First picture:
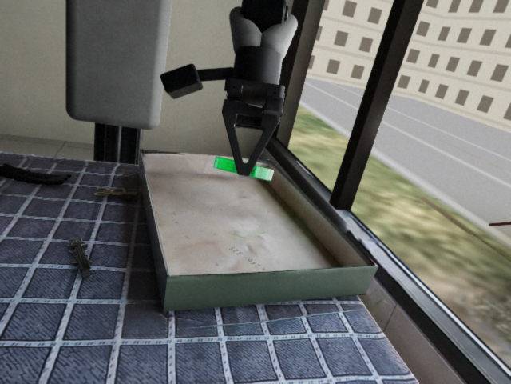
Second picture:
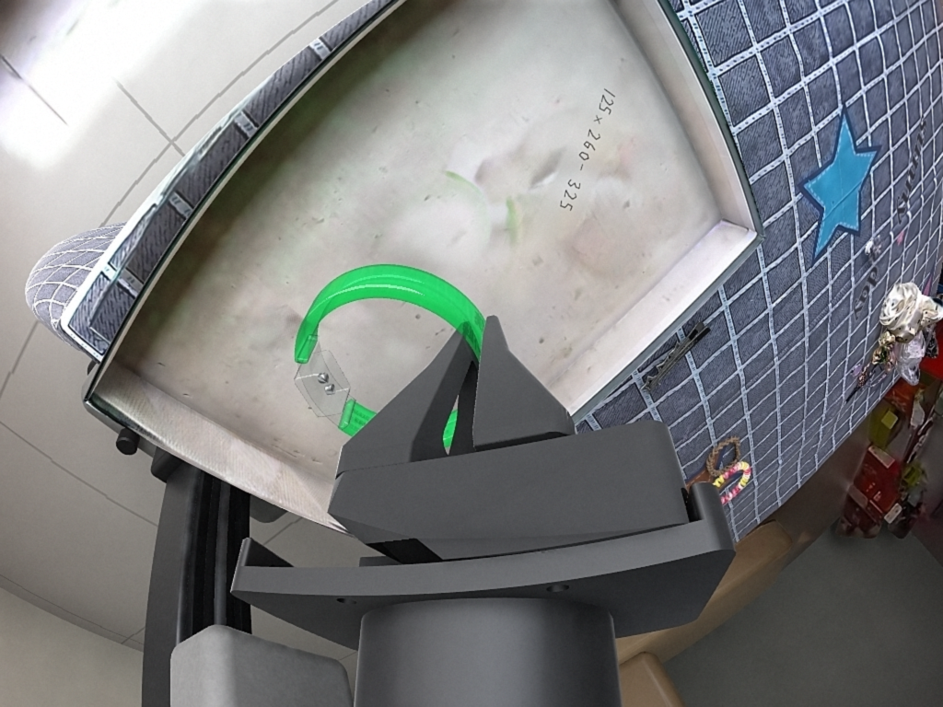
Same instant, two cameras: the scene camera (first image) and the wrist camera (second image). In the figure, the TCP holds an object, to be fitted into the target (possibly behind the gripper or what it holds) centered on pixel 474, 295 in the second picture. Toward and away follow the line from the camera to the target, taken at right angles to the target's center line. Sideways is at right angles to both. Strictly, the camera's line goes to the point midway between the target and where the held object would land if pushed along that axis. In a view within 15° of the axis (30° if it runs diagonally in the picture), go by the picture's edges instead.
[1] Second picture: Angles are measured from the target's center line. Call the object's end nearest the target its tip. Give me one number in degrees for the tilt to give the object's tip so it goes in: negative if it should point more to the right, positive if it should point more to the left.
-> +19.9°
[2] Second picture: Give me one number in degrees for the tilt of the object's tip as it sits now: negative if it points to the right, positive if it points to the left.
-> -19.9°
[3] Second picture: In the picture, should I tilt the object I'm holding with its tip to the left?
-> Yes
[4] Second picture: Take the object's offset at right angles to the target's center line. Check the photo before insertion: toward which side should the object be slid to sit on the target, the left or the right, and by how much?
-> The right, 37 mm
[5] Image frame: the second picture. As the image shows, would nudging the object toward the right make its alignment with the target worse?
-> No
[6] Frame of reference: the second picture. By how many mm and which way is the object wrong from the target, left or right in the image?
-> 37 mm left
